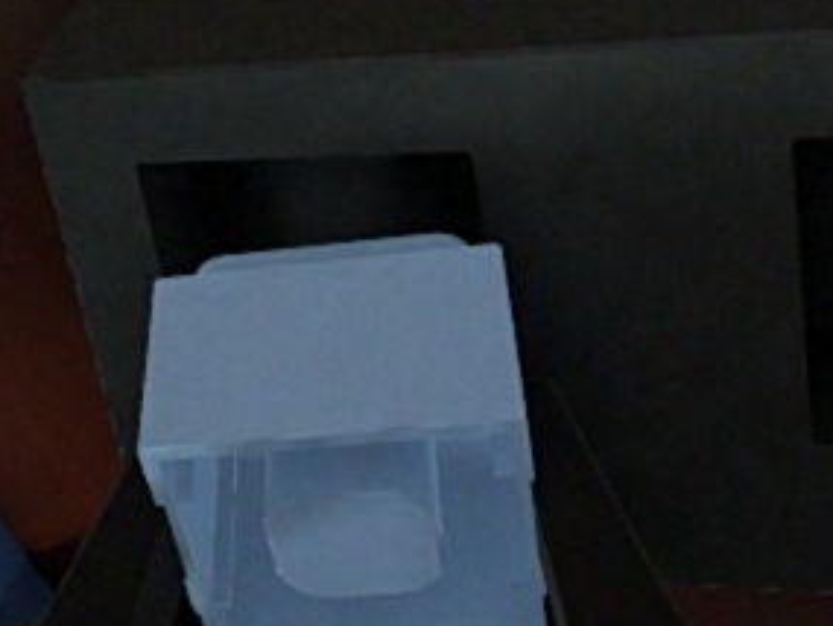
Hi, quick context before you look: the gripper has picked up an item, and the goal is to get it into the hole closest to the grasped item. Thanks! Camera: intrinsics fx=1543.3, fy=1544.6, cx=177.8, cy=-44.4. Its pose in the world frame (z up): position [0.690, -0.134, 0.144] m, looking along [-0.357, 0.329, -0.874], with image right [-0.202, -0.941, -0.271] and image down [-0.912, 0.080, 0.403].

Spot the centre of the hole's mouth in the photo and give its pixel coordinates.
(325, 301)

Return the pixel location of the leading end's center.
(347, 334)

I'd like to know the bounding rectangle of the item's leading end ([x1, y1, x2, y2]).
[189, 225, 495, 430]

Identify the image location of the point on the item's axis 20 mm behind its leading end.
(354, 510)

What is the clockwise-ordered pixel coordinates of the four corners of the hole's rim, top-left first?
(134, 163), (470, 150), (514, 437), (200, 430)

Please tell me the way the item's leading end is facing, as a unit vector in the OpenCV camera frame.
[0.06, -0.58, 0.81]

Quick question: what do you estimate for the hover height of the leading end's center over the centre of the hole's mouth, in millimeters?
4.6 mm

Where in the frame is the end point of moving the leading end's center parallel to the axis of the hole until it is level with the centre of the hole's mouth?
(355, 306)

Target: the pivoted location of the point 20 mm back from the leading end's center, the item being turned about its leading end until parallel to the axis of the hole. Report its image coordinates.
(308, 475)

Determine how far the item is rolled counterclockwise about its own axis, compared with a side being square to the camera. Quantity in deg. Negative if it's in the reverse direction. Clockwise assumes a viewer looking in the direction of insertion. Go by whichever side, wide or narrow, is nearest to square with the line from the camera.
7

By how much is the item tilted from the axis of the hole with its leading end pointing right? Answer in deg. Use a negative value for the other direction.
-14

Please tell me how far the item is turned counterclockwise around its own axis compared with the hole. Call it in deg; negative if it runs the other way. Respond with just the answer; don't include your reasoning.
-2

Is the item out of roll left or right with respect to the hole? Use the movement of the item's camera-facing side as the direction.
Right

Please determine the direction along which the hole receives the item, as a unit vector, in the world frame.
[0.00, 0.00, -1.00]

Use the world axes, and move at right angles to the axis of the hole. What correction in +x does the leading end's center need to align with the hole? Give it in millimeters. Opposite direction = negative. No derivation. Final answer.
0.7

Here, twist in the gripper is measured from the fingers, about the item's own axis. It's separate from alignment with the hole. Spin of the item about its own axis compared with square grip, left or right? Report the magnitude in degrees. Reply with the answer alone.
Left, 1°

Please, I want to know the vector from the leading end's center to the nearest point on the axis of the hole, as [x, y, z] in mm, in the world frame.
[0.7, 3.1, 0.0]

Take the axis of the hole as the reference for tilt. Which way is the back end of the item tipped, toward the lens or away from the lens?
Away from the lens
